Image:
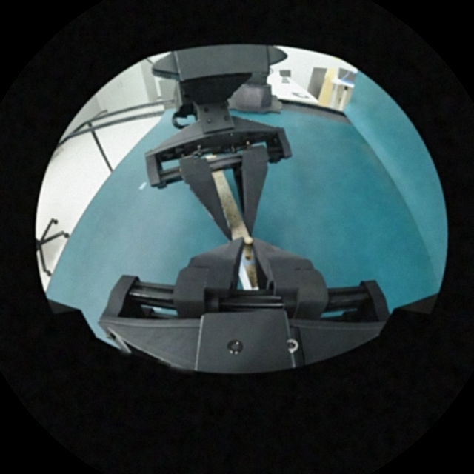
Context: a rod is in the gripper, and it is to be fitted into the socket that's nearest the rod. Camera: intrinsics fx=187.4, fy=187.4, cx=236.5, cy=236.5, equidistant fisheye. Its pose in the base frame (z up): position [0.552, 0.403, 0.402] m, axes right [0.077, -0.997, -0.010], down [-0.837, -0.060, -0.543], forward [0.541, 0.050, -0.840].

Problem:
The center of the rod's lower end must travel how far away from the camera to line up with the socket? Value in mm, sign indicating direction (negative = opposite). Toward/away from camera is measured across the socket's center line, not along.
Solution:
-0.8
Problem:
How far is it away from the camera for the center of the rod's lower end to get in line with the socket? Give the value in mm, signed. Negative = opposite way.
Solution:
-0.8
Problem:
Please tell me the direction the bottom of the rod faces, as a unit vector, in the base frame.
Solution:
[0.01, 0.01, -1.00]
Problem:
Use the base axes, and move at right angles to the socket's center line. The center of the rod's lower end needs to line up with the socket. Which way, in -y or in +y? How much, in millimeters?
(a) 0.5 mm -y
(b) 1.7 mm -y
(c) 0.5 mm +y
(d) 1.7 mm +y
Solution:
b
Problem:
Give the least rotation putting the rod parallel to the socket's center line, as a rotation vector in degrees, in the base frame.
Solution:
[0, 1, 0]
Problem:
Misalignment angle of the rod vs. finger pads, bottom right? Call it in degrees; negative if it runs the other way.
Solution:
0
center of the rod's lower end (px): (247, 253)
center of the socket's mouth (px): (248, 257)
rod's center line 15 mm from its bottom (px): (248, 246)
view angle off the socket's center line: 27 degrees
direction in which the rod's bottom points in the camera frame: [0.00, 0.53, 0.85]
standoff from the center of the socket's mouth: 5.7 mm
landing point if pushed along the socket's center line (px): (247, 256)
